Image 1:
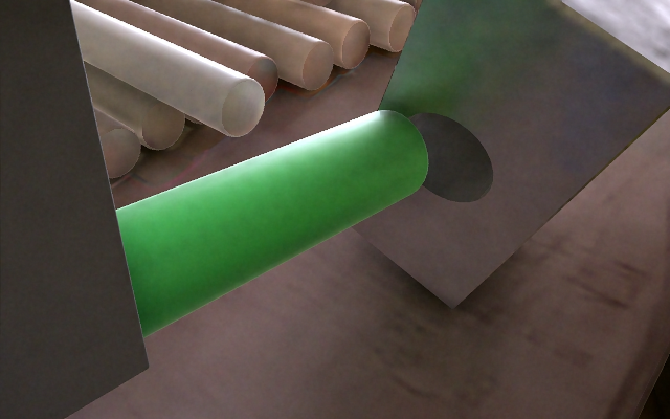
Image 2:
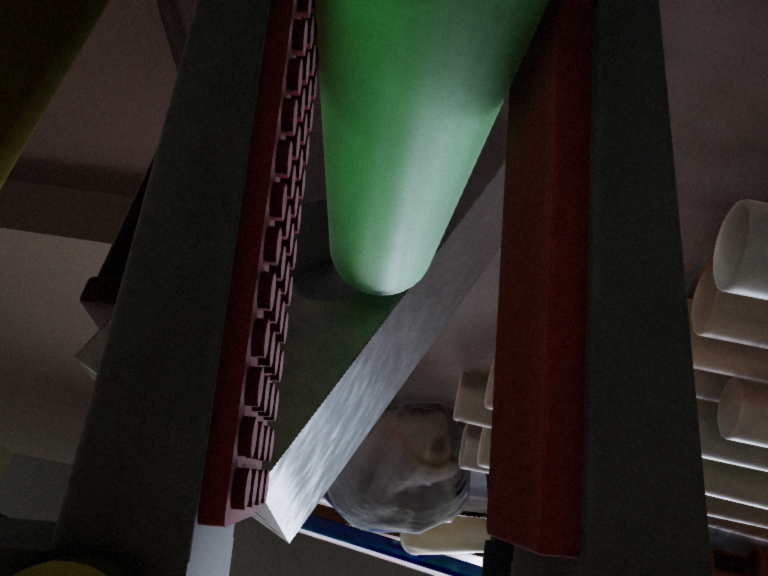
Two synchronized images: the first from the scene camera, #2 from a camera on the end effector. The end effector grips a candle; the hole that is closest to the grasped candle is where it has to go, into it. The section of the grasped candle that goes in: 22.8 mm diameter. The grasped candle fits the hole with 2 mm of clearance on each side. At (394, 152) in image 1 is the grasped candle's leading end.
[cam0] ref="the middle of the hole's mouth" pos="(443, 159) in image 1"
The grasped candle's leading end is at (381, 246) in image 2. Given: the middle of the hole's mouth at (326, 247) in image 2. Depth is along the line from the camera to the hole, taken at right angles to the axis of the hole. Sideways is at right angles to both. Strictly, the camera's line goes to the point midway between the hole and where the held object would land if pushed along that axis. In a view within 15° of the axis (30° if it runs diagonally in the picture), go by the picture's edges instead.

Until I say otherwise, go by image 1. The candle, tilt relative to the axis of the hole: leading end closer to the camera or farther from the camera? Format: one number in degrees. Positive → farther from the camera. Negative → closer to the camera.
+10
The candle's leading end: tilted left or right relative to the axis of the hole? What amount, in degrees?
14° right
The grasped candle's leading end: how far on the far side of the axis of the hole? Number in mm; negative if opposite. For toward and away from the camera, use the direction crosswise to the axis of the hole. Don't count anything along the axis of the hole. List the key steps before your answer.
Image 1: leading end at (394, 152), hole at (443, 159)
Image 2: leading end at (381, 246), hole at (326, 247)
Let g be the gap along the axis, d the offset away from image 1's camera, and s the offset to the right in image 1
s ≈ -10.1 mm
In image 1 it looks 6.8 mm out along the axis: 0.77 g + 0.64 d + 0.03 s = 6.8
In image 2 it looks 12.0 mm across the axis (right is positive): 0.79 d - 0.62 s = 12.0
Solving: g = 3.2 mm, d = 7.3 mm
Answer: +7.3
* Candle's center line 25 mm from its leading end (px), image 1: (323, 184)
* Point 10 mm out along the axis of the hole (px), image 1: (421, 183)
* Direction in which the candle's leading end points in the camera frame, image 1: [0.71, -0.35, 0.61]
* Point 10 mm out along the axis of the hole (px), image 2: (323, 222)
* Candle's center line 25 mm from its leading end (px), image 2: (388, 210)
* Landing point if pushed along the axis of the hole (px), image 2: (381, 253)
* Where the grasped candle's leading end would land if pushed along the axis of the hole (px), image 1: (401, 145)
